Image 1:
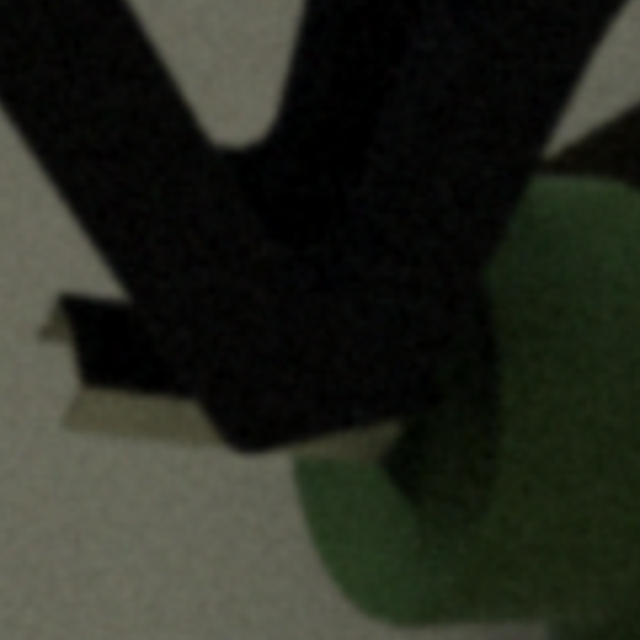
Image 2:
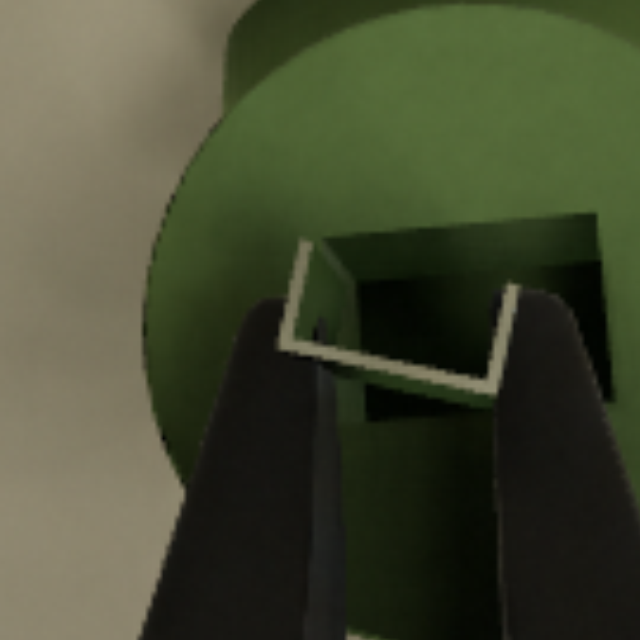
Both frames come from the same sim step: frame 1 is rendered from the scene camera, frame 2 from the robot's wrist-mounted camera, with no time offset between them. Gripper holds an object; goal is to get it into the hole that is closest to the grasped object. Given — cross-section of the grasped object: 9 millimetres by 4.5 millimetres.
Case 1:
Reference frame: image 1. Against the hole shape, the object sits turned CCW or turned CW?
CW
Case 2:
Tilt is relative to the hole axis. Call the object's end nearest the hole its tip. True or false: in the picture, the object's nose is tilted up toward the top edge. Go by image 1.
False
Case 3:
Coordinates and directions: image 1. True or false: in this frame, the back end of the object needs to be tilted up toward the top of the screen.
False
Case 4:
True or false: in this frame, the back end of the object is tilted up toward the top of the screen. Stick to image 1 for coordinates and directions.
True
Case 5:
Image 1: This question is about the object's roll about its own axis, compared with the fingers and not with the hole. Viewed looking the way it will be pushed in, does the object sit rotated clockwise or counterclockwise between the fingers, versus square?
clockwise
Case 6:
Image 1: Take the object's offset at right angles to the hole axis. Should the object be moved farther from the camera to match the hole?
Yes
